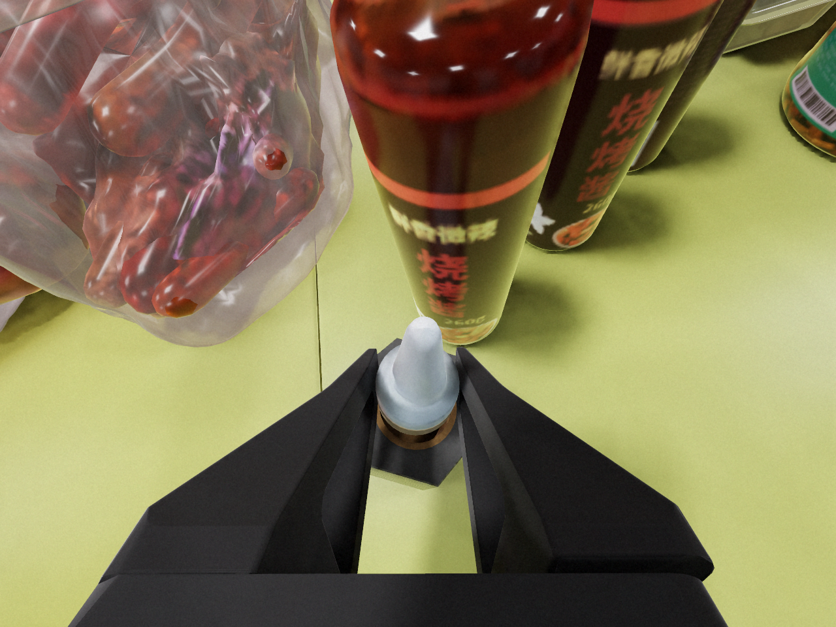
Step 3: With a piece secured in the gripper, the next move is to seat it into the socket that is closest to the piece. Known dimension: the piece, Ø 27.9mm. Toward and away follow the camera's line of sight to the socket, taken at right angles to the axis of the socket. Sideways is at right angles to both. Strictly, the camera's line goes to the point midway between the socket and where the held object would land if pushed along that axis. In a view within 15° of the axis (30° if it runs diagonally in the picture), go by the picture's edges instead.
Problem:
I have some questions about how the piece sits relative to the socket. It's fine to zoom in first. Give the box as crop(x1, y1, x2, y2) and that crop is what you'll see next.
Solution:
crop(320, 240, 560, 480)
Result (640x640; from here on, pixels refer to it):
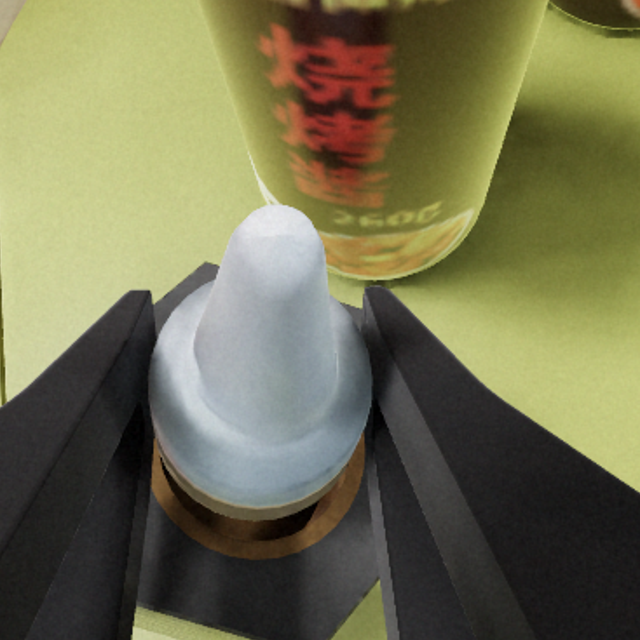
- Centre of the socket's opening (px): (255, 438)
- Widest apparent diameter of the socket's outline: 197 px
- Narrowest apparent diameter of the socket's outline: 187 px
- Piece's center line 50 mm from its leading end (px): (276, 279)
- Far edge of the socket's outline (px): (302, 361)
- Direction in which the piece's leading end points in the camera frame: [-0.04, 0.46, 0.89]
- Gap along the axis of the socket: 10.7 mm
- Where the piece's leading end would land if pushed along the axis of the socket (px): (243, 435)
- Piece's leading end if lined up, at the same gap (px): (268, 418)

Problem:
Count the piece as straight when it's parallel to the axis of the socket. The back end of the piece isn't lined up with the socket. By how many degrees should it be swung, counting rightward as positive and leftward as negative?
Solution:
+5°

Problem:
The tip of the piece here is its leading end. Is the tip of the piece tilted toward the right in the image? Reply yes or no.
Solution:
yes

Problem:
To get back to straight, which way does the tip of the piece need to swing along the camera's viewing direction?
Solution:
Toward the camera

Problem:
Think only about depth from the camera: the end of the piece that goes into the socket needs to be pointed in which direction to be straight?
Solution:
Toward the camera
